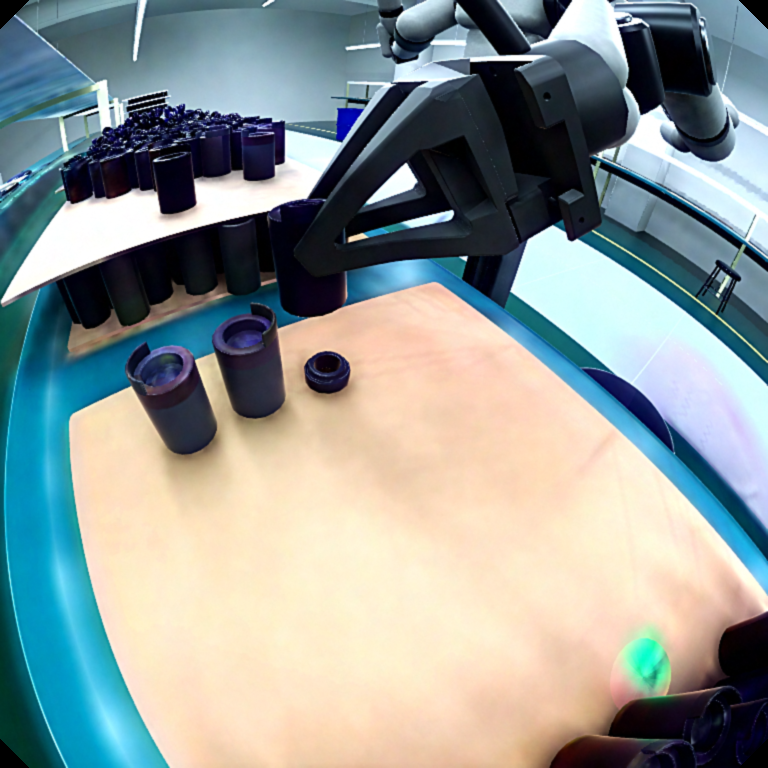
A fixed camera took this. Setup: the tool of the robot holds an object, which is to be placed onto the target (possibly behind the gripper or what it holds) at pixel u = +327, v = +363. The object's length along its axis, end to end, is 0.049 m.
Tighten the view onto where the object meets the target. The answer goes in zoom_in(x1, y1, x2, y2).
zoom_in(190, 160, 460, 430)
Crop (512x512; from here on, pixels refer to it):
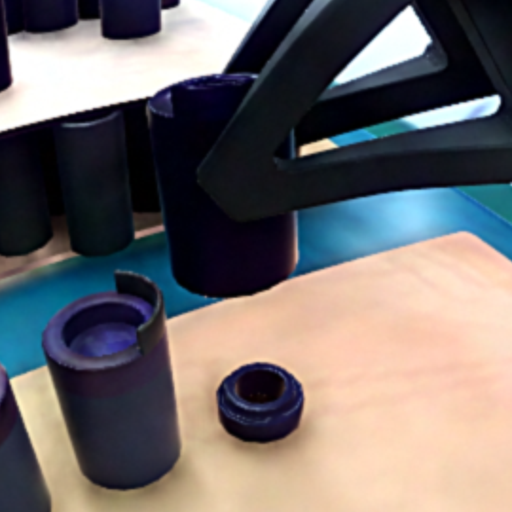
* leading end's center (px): [234, 263]
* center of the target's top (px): [260, 385]
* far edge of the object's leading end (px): [235, 231]
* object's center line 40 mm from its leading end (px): [220, 106]
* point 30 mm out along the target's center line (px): [259, 298]
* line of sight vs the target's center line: 47°
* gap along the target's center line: 41.1 mm
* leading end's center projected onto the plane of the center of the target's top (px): [238, 388]
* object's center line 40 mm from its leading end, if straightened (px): [233, 106]
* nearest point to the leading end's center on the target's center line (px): [259, 260]

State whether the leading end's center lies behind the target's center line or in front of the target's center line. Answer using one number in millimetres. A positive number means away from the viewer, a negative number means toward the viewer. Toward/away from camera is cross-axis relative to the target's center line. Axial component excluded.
-0.9

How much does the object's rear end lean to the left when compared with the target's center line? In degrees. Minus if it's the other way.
4

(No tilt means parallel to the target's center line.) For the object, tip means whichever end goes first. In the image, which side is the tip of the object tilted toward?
Right
